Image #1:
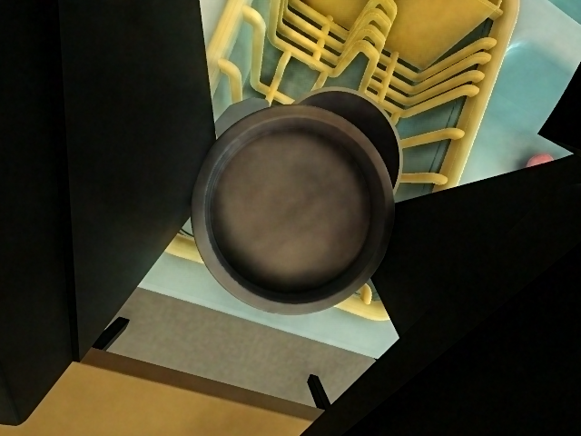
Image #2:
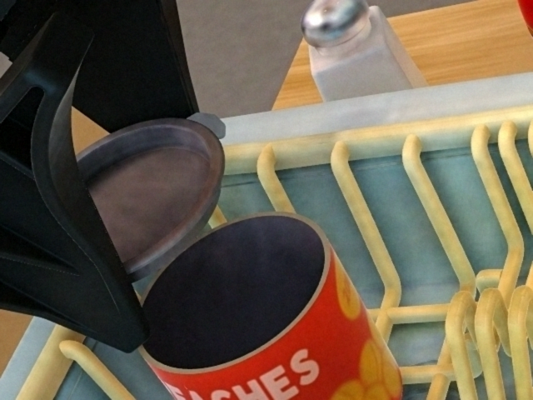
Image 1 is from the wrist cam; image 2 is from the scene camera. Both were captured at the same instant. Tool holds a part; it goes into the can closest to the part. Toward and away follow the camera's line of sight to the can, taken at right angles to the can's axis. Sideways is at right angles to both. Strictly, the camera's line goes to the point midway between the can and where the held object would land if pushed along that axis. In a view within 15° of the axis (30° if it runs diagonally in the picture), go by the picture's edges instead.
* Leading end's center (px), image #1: [296, 211]
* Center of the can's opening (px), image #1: [339, 160]
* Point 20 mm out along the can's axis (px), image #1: [361, 150]
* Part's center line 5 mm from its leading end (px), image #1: [299, 211]
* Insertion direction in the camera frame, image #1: [-0.20, -0.05, 0.98]
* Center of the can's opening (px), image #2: [230, 290]
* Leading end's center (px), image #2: [132, 217]
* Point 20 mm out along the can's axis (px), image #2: [199, 241]
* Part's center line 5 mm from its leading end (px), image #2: [124, 205]
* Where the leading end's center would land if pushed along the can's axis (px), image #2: [163, 262]
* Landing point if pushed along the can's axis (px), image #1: [285, 210]

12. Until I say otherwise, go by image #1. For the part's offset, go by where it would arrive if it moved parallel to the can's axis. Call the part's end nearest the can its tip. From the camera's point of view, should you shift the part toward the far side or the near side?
The far side

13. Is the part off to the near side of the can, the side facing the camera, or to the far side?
near

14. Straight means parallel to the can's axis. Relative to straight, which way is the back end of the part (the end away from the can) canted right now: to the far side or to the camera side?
Far side

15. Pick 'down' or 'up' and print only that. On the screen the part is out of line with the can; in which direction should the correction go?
up

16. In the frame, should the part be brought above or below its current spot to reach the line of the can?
Above
